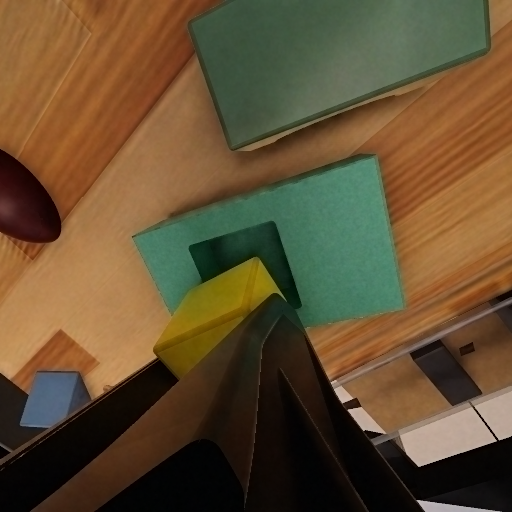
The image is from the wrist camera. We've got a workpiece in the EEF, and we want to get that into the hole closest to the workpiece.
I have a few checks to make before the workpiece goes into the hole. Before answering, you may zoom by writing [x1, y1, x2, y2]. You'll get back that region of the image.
[160, 190, 410, 440]
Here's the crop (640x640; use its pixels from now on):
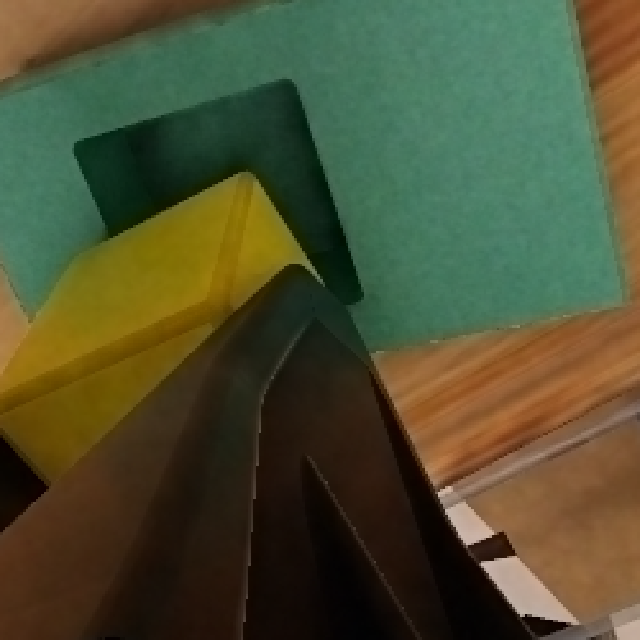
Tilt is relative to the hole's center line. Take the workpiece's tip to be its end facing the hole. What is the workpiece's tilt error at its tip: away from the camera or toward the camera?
The tip is off by 2° toward the camera.
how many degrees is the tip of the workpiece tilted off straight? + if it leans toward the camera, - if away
+2°
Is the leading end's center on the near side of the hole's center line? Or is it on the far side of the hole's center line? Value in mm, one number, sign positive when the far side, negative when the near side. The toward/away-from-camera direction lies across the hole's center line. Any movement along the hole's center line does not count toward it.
9.7
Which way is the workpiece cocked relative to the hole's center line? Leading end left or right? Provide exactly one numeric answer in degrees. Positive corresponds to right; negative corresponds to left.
-4
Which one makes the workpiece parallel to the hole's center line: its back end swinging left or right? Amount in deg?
4° left
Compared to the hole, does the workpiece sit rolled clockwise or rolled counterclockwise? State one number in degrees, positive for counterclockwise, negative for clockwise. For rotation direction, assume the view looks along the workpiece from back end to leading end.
12
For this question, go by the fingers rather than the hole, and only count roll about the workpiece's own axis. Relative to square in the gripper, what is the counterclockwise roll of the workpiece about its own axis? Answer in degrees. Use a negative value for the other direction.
-3
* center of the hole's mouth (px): [219, 222]
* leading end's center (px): [217, 298]
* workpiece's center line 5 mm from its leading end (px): [212, 320]
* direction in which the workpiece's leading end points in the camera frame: [0.10, -0.41, 0.90]
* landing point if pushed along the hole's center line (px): [220, 290]
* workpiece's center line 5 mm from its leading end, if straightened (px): [210, 318]
